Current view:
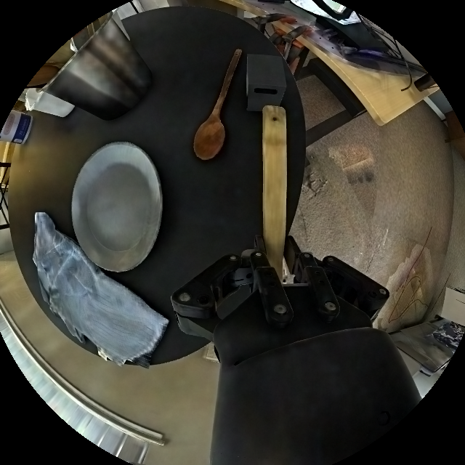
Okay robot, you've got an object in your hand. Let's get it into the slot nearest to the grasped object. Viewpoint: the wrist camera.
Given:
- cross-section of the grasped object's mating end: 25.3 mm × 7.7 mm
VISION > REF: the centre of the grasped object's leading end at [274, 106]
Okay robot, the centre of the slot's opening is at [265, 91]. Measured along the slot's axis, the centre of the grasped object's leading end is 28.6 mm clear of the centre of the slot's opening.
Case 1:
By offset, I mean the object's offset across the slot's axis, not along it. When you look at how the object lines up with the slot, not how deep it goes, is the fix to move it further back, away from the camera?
Yes
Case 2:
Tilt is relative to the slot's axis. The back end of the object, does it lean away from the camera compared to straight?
No
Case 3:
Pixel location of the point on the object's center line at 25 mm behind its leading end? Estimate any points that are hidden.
[275, 125]
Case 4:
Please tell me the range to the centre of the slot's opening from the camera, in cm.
22.8 cm
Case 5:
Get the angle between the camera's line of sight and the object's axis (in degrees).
53 deg
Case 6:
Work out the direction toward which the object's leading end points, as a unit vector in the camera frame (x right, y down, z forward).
[0.04, -1.00, -0.07]
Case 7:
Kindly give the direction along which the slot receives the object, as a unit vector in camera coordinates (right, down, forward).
[0.02, -0.99, -0.14]
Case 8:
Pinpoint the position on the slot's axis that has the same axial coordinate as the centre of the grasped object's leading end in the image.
[267, 109]
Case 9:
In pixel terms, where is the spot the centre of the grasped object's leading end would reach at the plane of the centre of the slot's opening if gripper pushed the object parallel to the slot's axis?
[272, 88]
